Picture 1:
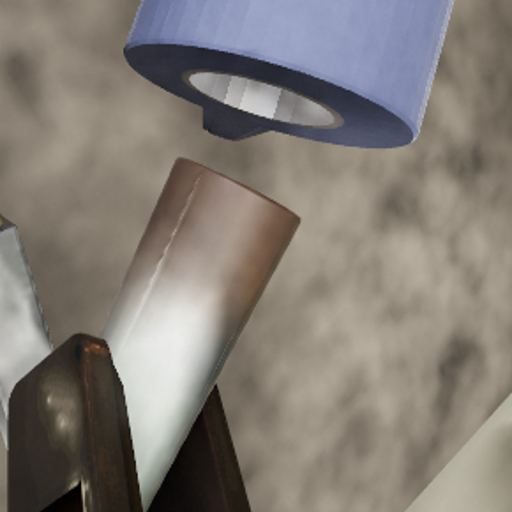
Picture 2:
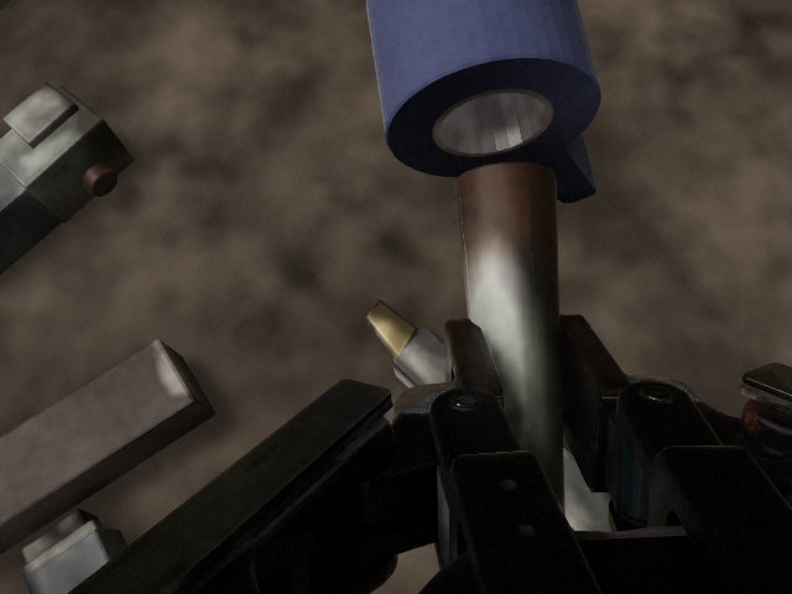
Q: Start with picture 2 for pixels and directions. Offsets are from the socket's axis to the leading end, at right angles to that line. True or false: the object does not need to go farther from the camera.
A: False

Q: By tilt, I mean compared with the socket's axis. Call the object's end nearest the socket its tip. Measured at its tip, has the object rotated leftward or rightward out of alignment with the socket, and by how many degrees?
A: Rightward, 7.1°

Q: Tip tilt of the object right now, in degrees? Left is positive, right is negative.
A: -7.1°

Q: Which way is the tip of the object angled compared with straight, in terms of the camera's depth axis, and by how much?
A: Toward the camera, 4.9°

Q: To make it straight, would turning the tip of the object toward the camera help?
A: No
